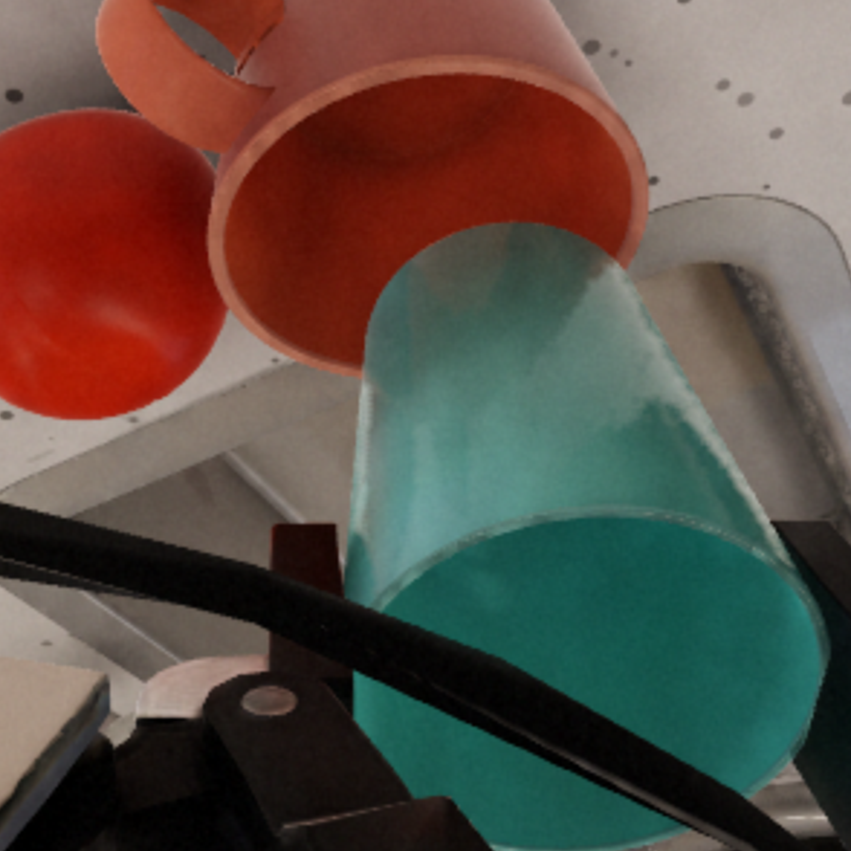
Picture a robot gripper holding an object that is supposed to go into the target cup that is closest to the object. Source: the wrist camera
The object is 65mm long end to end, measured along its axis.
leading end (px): x=503, y=341
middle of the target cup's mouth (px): x=429, y=240
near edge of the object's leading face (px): x=481, y=220
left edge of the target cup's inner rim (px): x=230, y=284
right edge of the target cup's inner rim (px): x=635, y=195
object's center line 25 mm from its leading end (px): x=527, y=454
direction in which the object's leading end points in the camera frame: [-0.02, -0.60, 0.80]
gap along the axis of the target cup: 10.1 mm
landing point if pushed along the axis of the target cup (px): x=491, y=286
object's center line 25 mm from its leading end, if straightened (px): x=536, y=494
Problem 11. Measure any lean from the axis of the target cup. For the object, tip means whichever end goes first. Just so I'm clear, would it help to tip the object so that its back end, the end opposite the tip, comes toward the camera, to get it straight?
No
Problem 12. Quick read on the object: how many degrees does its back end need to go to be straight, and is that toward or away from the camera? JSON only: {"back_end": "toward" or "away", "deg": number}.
{"back_end": "away", "deg": 17}
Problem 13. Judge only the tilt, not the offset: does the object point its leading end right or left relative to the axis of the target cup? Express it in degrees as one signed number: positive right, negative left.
1
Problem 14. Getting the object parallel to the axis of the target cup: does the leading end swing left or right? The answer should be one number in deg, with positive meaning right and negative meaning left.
-1
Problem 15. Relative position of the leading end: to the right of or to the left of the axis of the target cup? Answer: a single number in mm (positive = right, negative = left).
6.9
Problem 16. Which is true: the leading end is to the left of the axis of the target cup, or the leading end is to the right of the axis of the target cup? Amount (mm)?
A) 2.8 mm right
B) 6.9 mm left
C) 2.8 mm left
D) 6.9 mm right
D
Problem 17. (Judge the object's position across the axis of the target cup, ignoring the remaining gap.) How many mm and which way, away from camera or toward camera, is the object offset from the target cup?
11.3 mm away from the camera.
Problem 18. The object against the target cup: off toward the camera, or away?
away
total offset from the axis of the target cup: 13.3 mm
